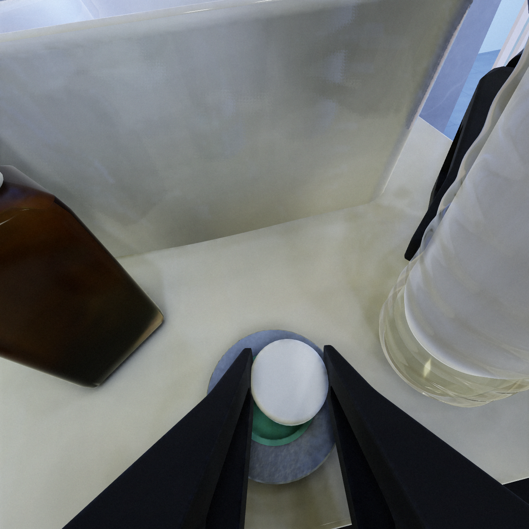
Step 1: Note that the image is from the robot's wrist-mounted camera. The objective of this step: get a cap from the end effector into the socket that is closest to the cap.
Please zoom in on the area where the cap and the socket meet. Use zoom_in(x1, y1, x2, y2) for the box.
zoom_in(220, 260, 430, 470)
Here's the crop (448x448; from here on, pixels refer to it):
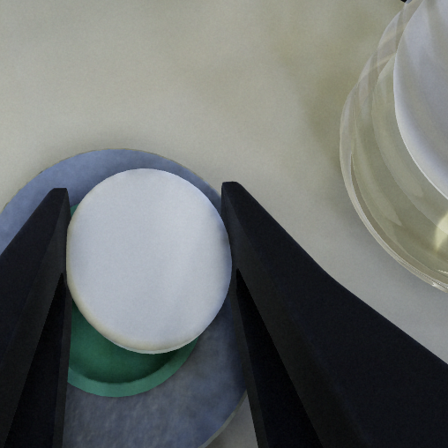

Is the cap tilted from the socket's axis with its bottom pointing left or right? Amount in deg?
0 degrees

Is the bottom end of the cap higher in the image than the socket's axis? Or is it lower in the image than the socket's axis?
Higher

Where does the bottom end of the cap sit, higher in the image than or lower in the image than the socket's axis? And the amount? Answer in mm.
3 mm higher

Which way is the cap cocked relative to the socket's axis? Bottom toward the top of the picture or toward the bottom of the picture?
Up

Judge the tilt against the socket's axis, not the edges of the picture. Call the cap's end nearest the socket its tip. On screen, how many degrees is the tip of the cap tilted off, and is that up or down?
5°, up
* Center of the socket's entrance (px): [113, 285]
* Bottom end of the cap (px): [147, 263]
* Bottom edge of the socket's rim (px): [115, 383]
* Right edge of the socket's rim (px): [195, 284]
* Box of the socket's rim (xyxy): [33, 204, 196, 383]
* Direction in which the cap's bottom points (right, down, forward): [0.09, 0.54, 0.84]
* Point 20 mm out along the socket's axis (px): [105, 261]
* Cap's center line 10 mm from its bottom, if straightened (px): [146, 250]
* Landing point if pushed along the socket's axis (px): [147, 267]
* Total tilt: 5 degrees
